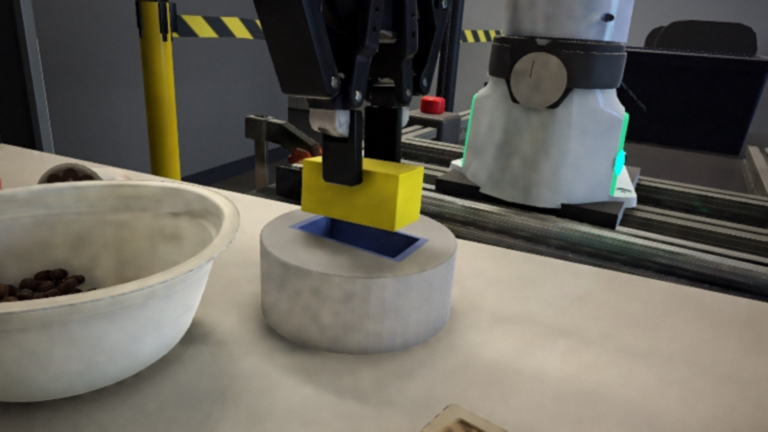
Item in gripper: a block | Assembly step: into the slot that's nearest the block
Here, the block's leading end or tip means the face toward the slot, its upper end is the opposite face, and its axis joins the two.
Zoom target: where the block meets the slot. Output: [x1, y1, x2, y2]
[270, 90, 510, 330]
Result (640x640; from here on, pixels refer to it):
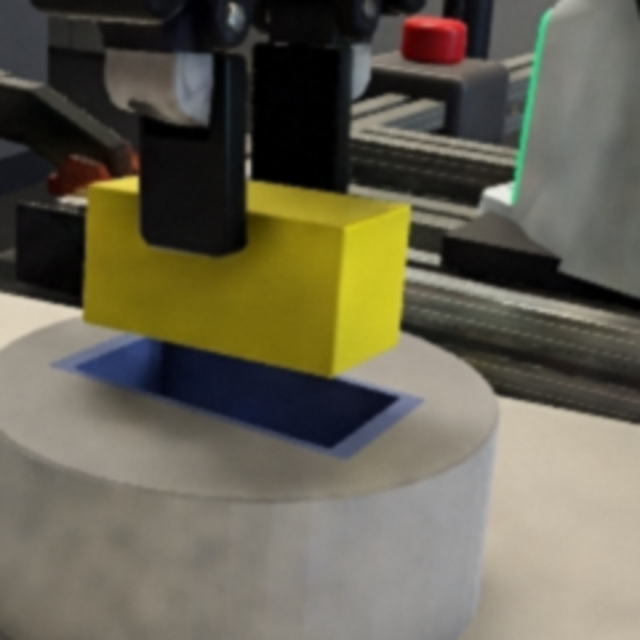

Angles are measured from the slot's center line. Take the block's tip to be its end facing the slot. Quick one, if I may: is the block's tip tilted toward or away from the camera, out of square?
Toward

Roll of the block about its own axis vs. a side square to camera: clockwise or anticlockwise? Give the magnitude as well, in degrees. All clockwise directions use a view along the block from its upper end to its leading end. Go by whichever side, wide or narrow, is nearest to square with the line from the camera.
35 deg clockwise
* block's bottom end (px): (242, 335)
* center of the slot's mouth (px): (239, 383)
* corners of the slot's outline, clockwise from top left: (70, 367), (164, 329), (409, 399), (327, 448)
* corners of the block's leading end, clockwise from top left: (79, 323), (168, 299), (407, 348), (329, 379)
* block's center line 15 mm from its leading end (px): (244, 263)
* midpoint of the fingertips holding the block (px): (246, 240)
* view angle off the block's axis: 75 deg
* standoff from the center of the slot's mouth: 10 mm
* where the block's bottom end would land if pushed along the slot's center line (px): (239, 383)
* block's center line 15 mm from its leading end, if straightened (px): (245, 264)
